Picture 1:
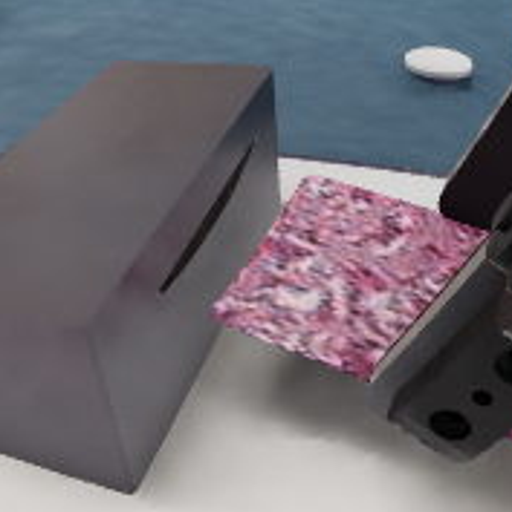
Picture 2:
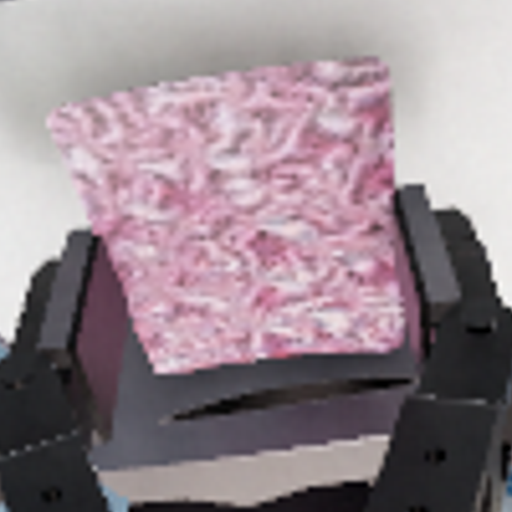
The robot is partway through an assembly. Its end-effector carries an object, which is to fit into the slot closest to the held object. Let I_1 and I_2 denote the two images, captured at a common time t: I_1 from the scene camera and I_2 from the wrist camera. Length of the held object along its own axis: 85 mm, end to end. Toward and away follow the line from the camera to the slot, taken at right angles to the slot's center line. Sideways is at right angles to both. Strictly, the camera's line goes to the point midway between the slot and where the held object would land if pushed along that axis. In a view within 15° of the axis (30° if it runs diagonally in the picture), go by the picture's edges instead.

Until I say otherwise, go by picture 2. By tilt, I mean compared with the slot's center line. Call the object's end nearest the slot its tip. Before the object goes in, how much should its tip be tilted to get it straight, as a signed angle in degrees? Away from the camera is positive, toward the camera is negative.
+5°
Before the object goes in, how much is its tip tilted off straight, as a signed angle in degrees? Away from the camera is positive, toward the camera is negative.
-5°
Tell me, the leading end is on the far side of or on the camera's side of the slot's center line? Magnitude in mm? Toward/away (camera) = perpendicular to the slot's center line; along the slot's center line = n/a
5 mm to the far side
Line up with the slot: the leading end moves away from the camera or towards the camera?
Towards
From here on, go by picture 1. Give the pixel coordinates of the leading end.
x=262, y=238
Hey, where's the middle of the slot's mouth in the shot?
x=215, y=212
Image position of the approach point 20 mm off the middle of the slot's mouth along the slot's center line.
x=309, y=224
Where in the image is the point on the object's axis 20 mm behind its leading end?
x=354, y=269
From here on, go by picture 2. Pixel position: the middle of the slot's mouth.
x=288, y=395
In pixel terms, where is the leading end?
x=279, y=359
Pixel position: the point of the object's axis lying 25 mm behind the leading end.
x=264, y=297
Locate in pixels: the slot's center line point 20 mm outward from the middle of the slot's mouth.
x=270, y=364
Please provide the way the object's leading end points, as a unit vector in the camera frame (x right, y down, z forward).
[0.11, 0.71, 0.70]
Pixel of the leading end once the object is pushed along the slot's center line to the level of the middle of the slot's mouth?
x=287, y=375
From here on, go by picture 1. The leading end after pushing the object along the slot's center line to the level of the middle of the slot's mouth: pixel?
x=217, y=232
